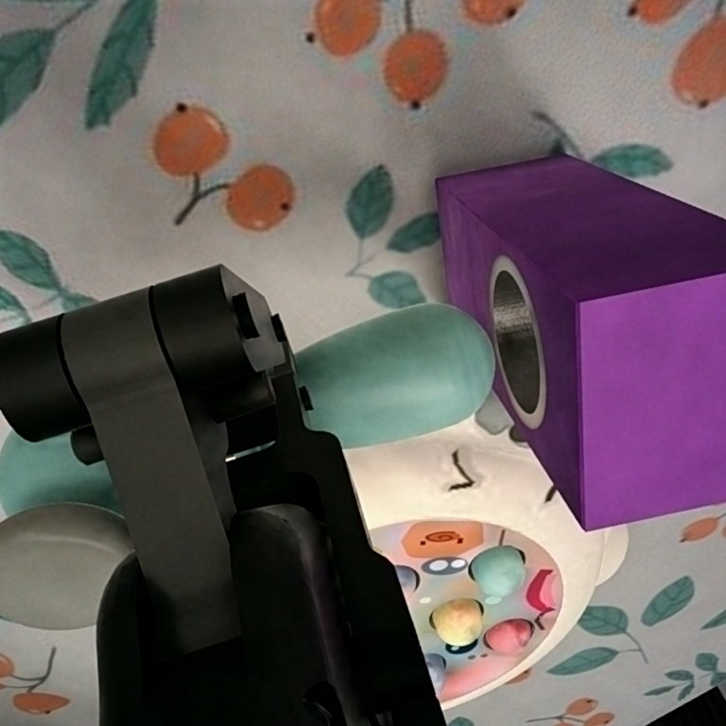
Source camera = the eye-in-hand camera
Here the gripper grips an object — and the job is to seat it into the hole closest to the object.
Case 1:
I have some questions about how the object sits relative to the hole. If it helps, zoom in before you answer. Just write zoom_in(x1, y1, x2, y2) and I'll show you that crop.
zoom_in(140, 130, 570, 560)
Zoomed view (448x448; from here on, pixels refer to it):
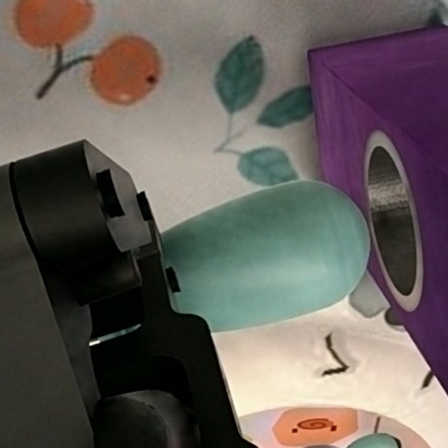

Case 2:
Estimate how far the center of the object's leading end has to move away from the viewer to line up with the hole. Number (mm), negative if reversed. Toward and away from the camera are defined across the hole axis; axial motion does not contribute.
2.1

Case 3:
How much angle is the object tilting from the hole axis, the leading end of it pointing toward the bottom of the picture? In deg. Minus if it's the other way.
-5
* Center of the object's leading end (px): (366, 227)
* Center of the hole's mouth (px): (390, 221)
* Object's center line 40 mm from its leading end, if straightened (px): (209, 259)
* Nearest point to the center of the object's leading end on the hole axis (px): (364, 227)
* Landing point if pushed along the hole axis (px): (392, 221)
